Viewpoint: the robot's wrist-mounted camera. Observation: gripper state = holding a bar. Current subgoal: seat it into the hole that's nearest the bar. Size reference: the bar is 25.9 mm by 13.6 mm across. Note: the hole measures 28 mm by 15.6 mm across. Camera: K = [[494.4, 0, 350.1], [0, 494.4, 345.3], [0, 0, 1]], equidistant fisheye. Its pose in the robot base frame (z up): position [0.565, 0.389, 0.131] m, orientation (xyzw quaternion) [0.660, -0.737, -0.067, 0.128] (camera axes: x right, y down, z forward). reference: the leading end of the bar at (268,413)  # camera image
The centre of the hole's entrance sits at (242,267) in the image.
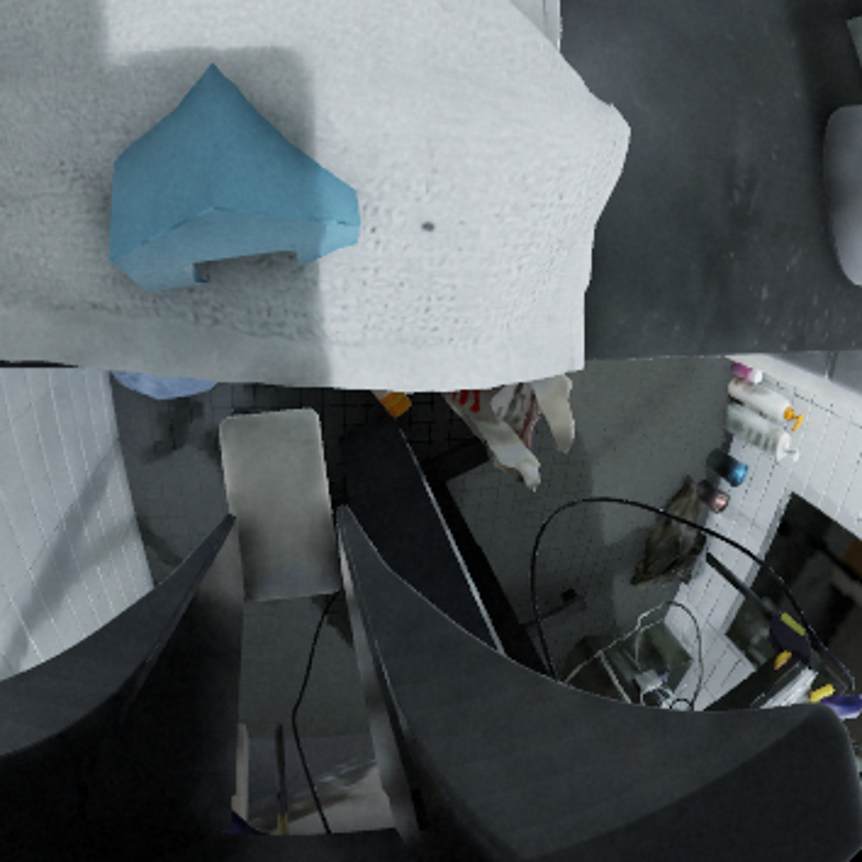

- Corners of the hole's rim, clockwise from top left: (180,264), (295,249), (299,271), (196,284)
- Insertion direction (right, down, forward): [-0.13, -0.98, 0.18]
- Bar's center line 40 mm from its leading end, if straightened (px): (288,564)
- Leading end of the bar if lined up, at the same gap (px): (255,412)
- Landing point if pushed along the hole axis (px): (255,282)
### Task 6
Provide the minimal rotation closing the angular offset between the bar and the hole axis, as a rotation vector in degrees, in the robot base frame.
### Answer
[0, -3, -1]
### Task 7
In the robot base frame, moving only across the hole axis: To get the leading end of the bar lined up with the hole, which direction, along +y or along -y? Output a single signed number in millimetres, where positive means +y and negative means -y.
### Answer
+1.5
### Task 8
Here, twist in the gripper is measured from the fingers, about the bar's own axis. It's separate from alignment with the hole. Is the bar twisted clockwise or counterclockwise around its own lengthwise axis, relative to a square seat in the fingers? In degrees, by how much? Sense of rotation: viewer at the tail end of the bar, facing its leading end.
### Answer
Clockwise, 0.1 degrees
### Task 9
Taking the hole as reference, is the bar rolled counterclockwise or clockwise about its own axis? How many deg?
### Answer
Clockwise, 1.0 degrees
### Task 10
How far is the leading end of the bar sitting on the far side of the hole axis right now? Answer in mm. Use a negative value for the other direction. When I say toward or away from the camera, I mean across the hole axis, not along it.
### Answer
+12.3
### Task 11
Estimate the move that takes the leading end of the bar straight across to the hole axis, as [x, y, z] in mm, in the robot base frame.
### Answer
[5.6, 1.5, 11.3]
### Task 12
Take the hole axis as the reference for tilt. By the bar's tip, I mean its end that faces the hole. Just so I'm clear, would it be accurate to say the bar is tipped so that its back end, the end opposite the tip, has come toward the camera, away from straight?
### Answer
Yes
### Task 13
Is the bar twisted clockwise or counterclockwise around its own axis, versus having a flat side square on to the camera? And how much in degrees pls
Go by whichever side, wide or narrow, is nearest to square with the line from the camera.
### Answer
Counterclockwise, 5.8 degrees
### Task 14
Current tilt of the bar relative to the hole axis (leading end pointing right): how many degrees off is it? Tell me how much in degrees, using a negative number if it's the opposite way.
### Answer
-0.5
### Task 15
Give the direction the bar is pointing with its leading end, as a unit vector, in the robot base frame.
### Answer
[0.87, 0.01, -0.49]
